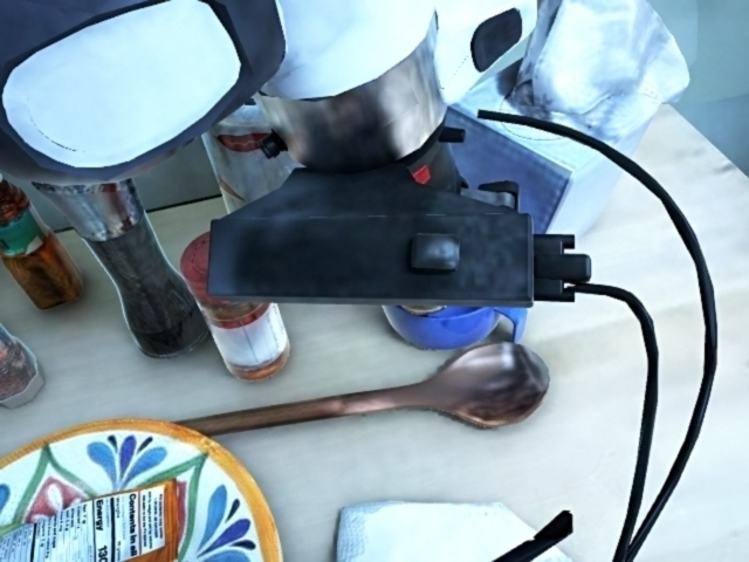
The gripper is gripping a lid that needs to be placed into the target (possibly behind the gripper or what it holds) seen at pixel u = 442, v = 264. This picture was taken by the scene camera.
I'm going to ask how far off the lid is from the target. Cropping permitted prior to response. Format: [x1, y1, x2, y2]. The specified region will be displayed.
[240, 130, 570, 460]
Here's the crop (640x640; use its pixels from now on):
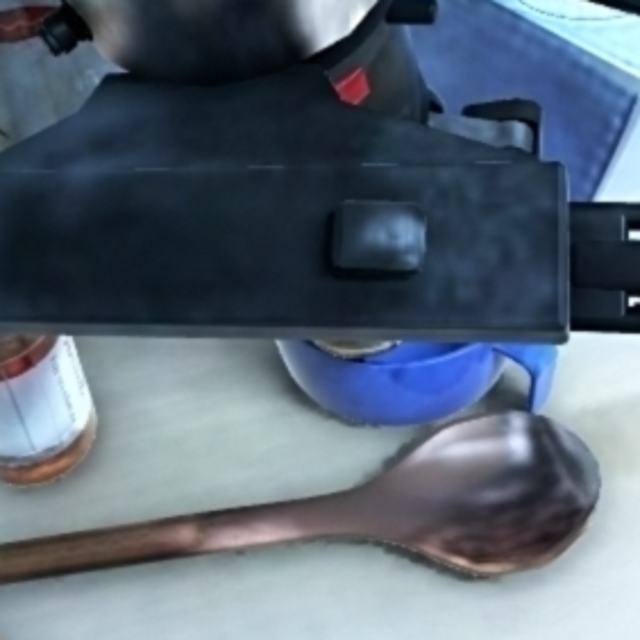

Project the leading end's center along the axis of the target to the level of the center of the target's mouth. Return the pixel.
x=364, y=325

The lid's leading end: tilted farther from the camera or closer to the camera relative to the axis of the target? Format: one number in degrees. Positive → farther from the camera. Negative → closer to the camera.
10.7

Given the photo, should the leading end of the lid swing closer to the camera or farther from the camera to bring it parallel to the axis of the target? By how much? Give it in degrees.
10.7° closer

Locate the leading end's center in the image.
x=363, y=301

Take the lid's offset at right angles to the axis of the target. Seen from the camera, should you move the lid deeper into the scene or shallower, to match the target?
Deeper

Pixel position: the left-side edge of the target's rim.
x=265, y=265

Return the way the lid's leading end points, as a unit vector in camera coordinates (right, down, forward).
[0.27, 0.50, 0.82]

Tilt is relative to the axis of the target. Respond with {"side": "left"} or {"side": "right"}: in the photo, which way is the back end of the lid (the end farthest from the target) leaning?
{"side": "left"}

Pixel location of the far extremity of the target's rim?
x=389, y=173
